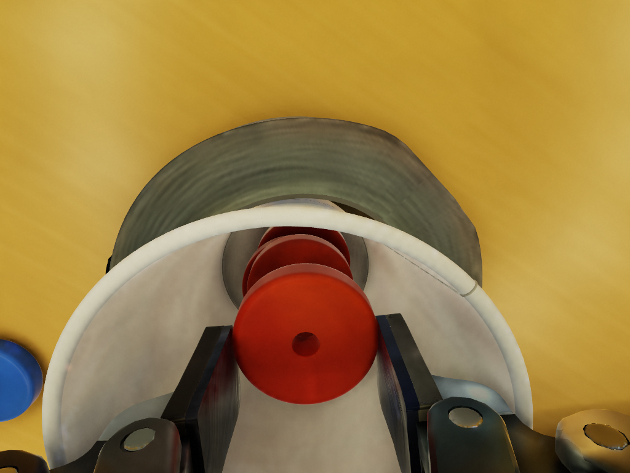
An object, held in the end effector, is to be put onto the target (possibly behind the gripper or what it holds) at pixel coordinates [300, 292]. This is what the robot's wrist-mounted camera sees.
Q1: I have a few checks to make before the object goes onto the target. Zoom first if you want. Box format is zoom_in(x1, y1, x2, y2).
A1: zoom_in(180, 180, 430, 430)
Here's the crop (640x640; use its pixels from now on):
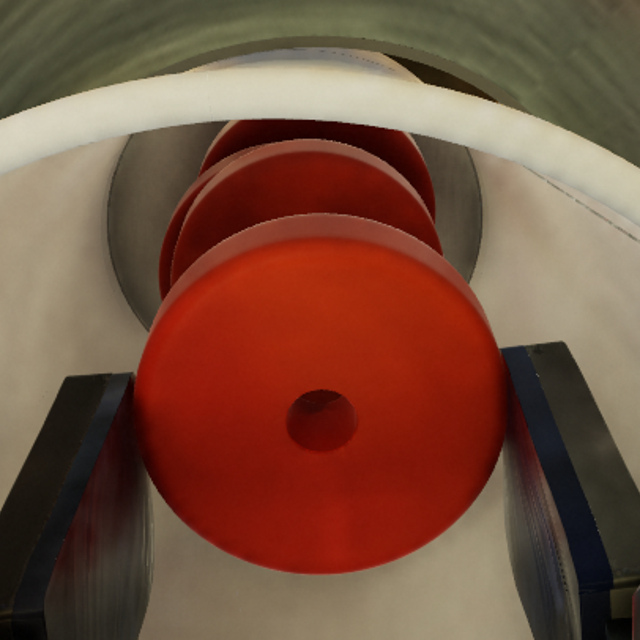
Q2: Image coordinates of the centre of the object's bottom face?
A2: (321, 373)
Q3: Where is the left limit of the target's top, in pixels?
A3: (170, 293)
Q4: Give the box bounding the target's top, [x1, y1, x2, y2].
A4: [172, 157, 445, 413]
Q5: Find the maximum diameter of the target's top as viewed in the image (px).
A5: 274 px
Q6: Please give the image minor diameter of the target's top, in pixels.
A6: 253 px
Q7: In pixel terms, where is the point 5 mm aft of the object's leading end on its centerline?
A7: (321, 396)
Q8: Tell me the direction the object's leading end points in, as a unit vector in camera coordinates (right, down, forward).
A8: [-0.03, -0.28, 0.96]
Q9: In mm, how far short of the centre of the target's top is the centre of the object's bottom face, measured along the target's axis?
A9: 29.9 mm
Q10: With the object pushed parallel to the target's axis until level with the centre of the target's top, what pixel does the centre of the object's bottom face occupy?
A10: (317, 269)
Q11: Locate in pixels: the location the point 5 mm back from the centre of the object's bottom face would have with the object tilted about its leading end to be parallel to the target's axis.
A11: (321, 395)
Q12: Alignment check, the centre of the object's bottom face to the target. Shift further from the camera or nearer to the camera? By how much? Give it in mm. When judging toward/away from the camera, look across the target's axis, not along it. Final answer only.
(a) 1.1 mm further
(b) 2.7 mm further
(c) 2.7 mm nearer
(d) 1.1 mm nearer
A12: b
